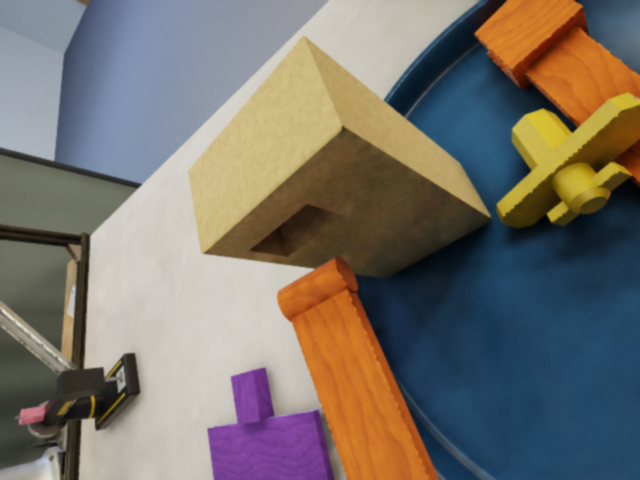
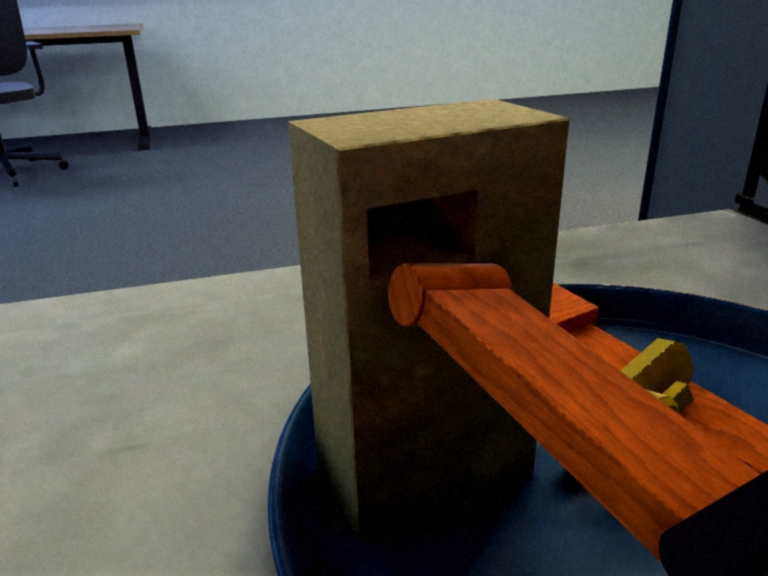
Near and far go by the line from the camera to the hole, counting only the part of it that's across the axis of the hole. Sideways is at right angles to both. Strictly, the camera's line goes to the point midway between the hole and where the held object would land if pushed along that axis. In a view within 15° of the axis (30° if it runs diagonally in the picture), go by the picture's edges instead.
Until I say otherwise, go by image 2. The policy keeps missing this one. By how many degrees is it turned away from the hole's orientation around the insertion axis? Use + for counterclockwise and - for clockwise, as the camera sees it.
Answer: -13°

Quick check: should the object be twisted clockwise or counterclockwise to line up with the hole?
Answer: counterclockwise

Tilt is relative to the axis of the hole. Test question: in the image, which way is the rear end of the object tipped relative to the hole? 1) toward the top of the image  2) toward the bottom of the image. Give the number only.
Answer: 2

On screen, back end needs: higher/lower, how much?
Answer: Higher, 2°

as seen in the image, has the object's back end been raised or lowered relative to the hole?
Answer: it's been lowered.

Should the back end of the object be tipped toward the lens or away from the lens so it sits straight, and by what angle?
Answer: Toward the lens, 5°

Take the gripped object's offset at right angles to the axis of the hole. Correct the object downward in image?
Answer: No
